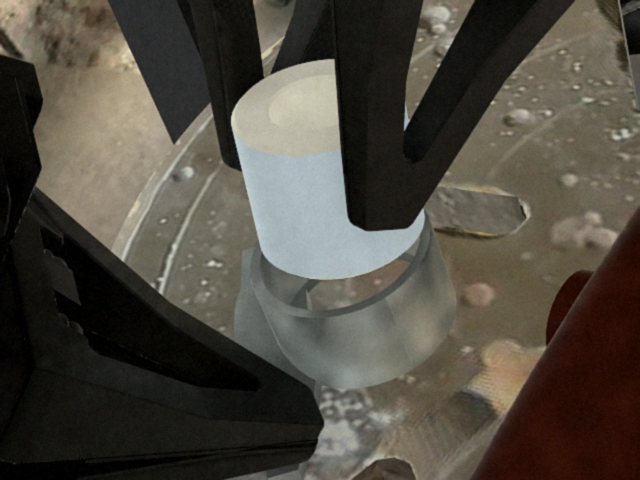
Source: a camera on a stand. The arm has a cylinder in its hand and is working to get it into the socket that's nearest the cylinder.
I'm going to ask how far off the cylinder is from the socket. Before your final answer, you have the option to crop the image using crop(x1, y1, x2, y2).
crop(200, 30, 510, 340)
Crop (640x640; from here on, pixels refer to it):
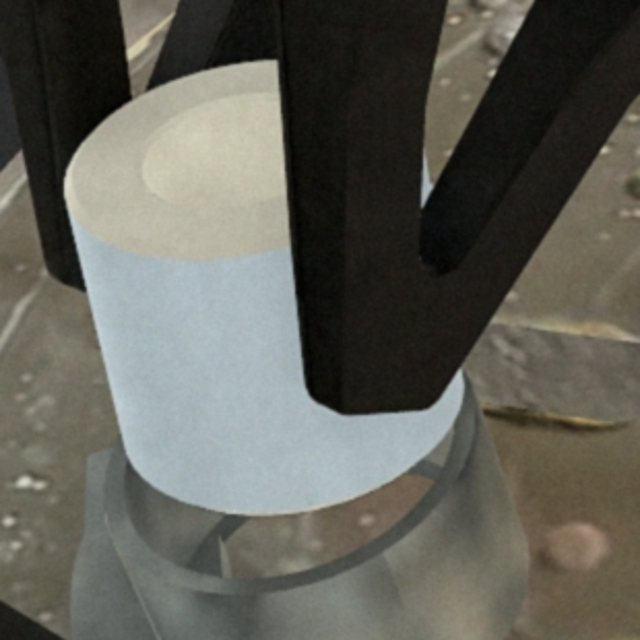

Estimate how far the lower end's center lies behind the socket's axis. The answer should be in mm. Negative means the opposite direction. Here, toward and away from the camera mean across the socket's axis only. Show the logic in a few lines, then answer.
Lower end at (295, 419), socket at (287, 449)
Gap along the axis ≈ 4.8 mm
Pushed straight in, it lands at (307, 452)
Its miss has a component of 9.6 px toward the viewer
Scale that way ≈ 6.62 px/mm
Offset = 9.6 / 6.62 = 1.5 mm
=> -1.5

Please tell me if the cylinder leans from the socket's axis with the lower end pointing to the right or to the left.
left

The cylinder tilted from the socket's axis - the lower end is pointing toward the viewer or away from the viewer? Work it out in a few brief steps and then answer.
If it were straight, the cylinder would be seen about 48° from end-on
It's seen about 55° from end-on
Its top leans 55 - 48 = 7° away from the viewer, so its lower end points toward the viewer
=> toward

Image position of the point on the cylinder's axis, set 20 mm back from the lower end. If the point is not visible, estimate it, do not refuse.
(261, 254)

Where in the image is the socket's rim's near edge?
(331, 561)

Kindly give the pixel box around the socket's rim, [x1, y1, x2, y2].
[123, 328, 454, 579]

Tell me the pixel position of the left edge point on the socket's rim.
(126, 513)

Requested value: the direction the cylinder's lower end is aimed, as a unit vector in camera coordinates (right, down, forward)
[0.17, 0.80, 0.57]

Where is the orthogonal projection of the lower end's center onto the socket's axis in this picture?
(274, 417)
